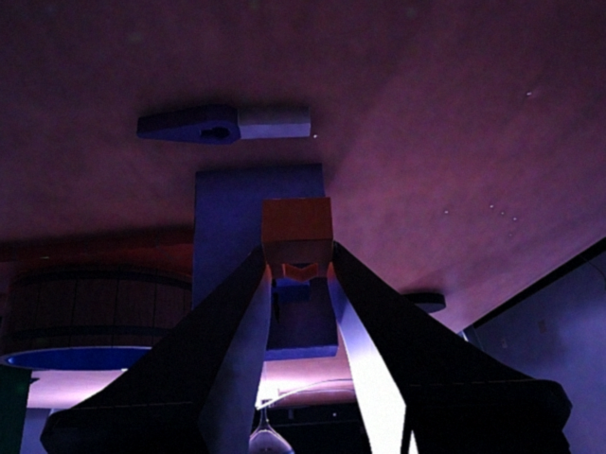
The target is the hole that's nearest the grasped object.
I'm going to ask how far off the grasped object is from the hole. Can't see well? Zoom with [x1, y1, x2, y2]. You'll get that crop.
[210, 130, 420, 340]
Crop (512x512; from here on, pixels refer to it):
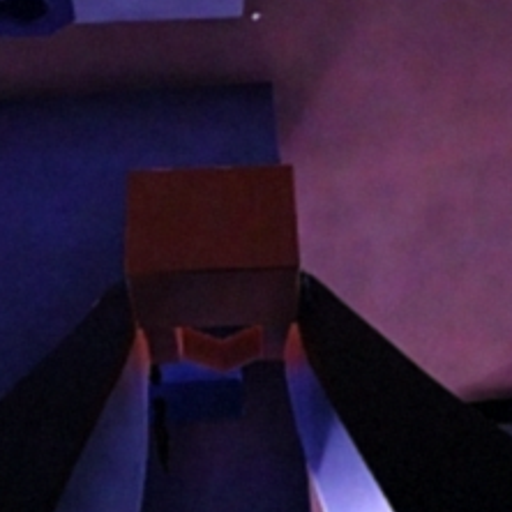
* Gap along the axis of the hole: 10.3 mm
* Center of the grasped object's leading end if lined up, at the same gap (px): [161, 367]
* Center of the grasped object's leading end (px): [223, 362]
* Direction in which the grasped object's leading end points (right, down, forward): [0.03, 0.51, 0.86]
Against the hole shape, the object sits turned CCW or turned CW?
CW
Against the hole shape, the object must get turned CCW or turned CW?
CCW
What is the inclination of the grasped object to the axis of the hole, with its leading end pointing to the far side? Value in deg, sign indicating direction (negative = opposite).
-8.5
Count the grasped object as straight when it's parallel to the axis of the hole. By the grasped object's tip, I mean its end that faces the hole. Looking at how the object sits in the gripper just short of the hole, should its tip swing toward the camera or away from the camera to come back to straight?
Its tip should swing 8.5° away from the camera.
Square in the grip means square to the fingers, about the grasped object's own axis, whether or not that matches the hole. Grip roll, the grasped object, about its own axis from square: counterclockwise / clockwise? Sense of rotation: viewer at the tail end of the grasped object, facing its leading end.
Clockwise
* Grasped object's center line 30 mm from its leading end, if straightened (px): [215, 294]
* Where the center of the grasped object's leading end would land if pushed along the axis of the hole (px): [225, 381]
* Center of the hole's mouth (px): [167, 385]
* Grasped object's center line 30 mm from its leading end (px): [214, 259]
